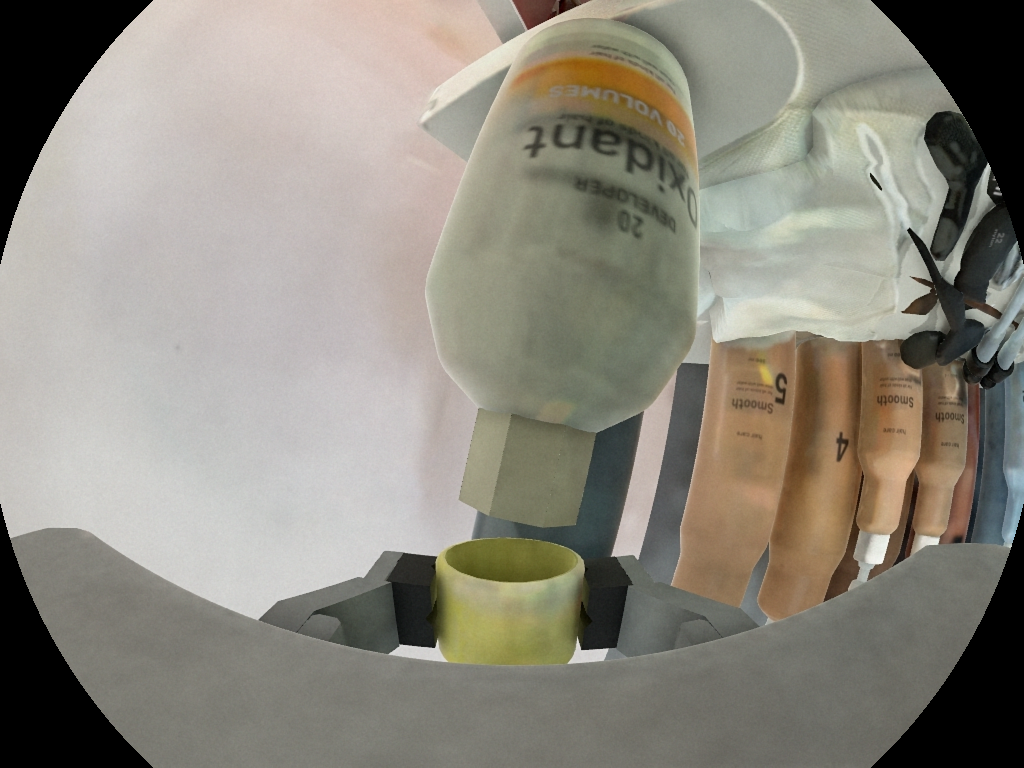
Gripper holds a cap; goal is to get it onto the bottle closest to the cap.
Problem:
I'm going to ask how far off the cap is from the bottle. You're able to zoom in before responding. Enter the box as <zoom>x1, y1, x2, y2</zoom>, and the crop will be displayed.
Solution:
<zoom>360, 430, 620, 690</zoom>
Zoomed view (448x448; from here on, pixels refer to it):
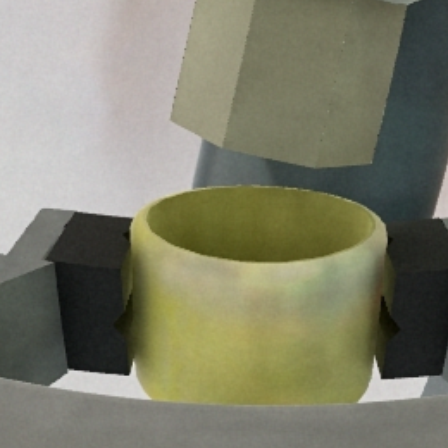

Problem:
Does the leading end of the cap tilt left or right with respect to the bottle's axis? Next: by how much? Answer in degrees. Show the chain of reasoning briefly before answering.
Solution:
Leading end at [259, 218]
20 mm back along its center line: [254, 343]
If it were straight, that would be at [229, 340]
The difference has a component of 26.0 px right
At about 7.14 px/mm, that's 26.0 / 7.14 = 3.6 mm
Its tail end leans asin(3.6 / 20) = 10° that way, so its leading end points left
Final answer: 10° left

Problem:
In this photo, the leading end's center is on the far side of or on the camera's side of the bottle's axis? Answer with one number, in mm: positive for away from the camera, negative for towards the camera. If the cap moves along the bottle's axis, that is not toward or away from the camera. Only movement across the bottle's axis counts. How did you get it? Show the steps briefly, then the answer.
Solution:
Leading end at [259, 218], bottle at [271, 135]
Gap along the axis ≈ 10.9 mm
Pushed straight on, it lands at [277, 142]
Its miss has a component of 5.7 px towards the camera
Scale that way ≈ 1.58 px/mm
Offset = 5.7 / 1.58 = 3.6 mm
Final answer: -3.6
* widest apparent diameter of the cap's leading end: 257 px
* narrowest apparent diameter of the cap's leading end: 86 px
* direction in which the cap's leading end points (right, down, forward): [0.03, -0.99, 0.13]
